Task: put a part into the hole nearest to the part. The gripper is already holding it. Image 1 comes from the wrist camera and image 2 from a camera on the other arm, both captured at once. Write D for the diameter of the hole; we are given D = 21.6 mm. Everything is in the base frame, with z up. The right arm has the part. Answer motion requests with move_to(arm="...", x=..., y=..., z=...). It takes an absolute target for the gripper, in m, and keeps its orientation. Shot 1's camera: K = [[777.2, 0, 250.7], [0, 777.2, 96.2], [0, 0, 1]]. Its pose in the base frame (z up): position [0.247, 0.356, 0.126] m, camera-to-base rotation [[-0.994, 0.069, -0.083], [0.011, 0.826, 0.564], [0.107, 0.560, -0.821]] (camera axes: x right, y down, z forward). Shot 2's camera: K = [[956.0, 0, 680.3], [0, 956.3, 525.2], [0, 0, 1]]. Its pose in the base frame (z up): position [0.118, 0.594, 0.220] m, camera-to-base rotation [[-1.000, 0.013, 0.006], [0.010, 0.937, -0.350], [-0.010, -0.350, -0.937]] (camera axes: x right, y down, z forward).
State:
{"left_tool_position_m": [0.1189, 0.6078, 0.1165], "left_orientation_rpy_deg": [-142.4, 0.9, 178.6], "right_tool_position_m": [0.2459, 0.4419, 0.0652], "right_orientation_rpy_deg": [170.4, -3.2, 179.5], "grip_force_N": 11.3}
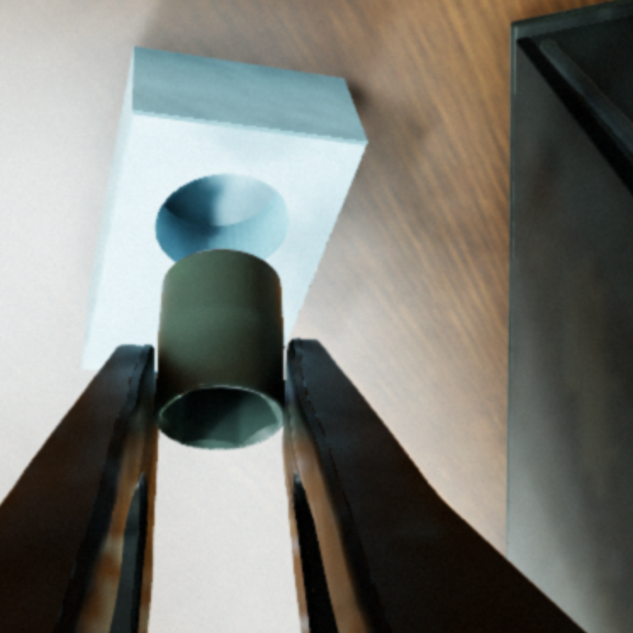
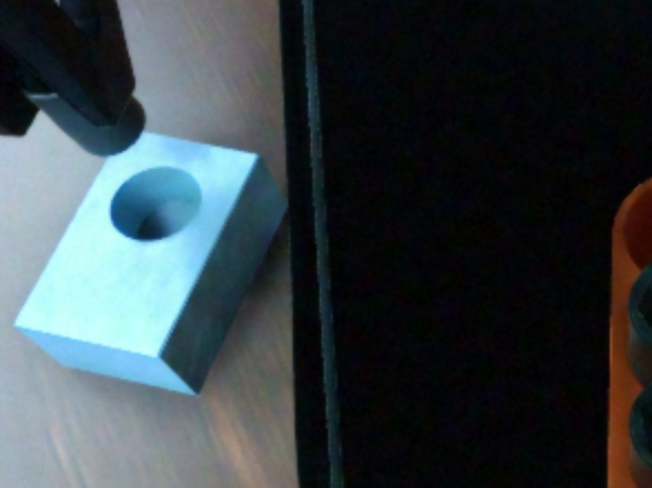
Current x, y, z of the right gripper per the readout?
[0.2459, 0.4419, 0.0652]
